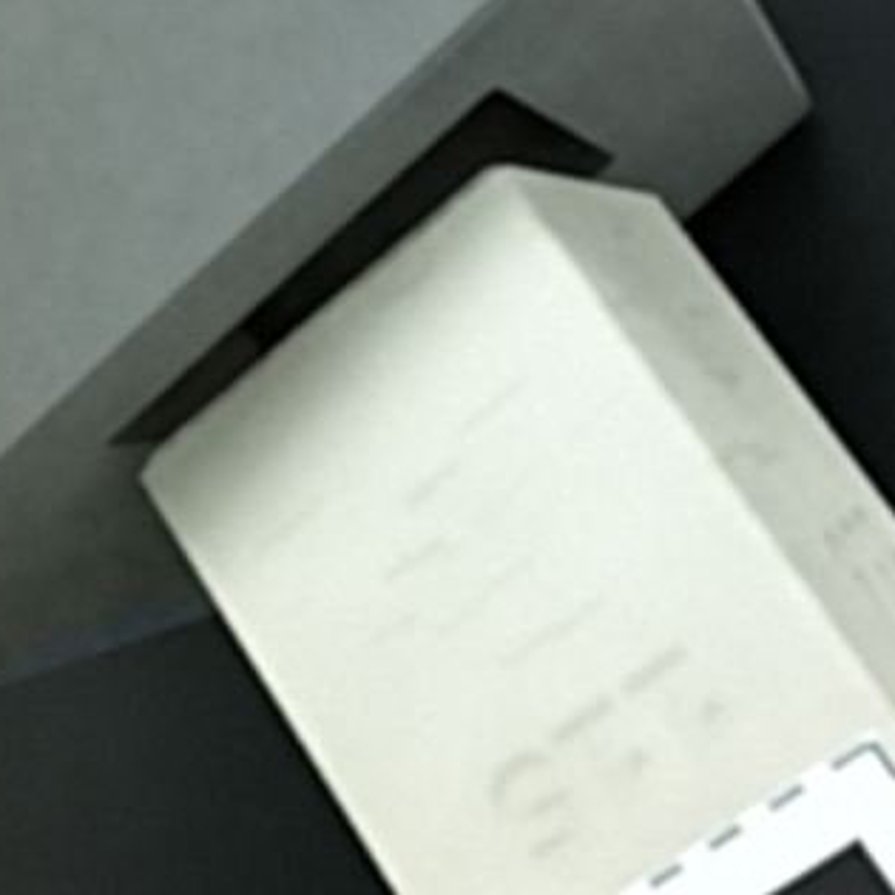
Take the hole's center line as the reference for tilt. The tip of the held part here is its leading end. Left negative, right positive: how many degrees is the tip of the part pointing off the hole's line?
4°

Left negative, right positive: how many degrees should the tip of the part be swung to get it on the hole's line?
-4°

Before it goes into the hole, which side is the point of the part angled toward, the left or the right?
It's angled toward the right.

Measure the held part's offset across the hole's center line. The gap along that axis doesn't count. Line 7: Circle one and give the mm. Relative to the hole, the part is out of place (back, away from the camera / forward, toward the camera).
Back, away from the camera, 1.1 mm

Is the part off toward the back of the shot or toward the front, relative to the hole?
Toward the back

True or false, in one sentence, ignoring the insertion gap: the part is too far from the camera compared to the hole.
True, it is too far from the camera.
